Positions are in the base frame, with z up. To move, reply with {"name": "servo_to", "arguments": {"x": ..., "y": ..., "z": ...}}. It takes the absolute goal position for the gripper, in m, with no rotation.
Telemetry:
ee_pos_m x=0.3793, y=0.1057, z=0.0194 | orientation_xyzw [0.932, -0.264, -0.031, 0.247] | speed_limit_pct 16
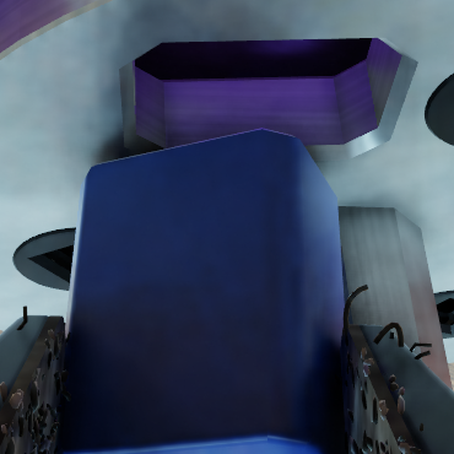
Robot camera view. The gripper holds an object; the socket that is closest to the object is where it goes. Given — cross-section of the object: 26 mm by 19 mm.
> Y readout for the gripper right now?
0.1057 m
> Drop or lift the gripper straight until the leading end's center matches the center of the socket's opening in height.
{"name": "servo_to", "arguments": {"x": 0.3793, "y": 0.1057, "z": 0.0169}}
